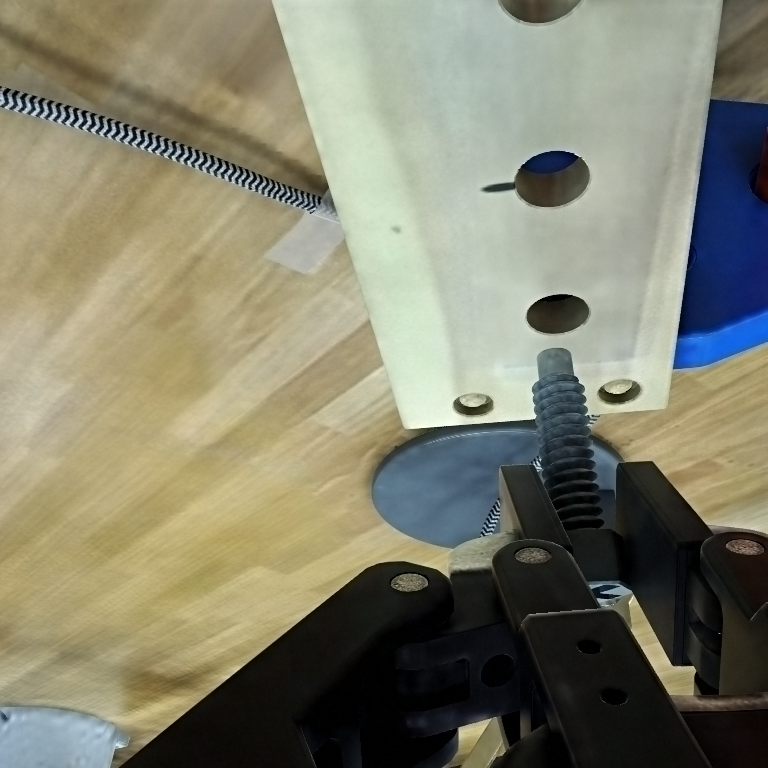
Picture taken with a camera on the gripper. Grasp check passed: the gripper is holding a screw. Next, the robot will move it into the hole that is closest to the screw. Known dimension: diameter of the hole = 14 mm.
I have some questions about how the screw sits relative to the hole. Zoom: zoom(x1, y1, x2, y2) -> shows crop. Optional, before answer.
zoom(400, 240, 720, 560)
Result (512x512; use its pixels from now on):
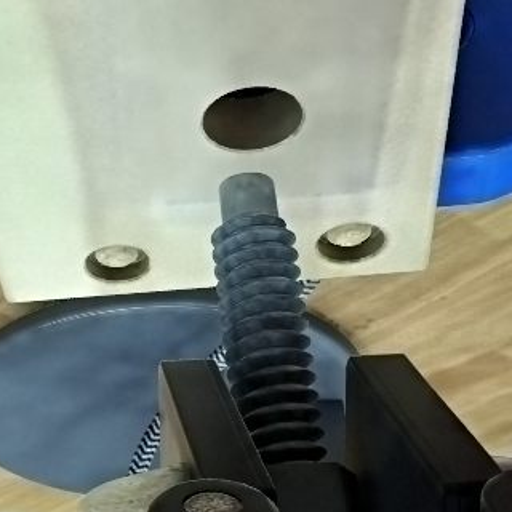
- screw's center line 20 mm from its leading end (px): (263, 320)
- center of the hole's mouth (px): (252, 120)
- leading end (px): (245, 183)
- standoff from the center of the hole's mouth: 13.4 mm
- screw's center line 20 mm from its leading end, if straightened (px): (259, 308)
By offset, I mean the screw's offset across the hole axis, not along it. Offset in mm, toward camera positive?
3.3 mm
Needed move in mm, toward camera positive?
-3.3 mm
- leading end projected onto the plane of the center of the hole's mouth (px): (237, 107)
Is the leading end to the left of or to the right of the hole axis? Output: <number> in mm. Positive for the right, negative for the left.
-1.9
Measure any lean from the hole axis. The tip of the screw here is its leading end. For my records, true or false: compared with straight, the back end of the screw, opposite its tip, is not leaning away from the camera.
False
